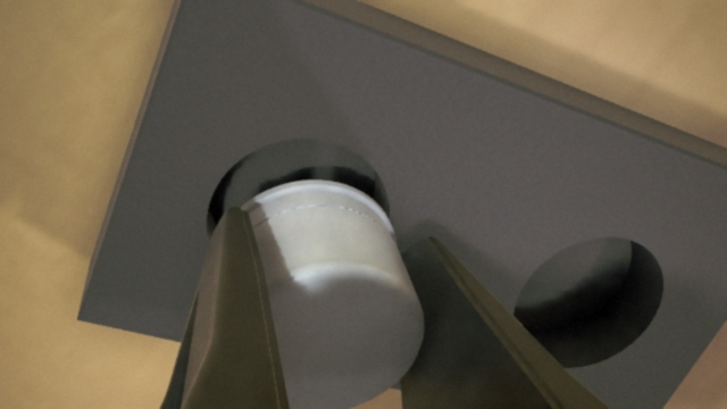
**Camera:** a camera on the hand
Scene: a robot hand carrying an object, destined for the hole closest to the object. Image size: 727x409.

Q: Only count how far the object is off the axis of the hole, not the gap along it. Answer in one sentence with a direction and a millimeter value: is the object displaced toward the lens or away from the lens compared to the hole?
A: It is displaced 3.4 mm away from the lens.
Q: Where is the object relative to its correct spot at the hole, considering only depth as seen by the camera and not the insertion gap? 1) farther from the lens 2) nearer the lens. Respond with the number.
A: 1
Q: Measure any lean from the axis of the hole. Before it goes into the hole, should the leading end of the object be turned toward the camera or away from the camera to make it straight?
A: away
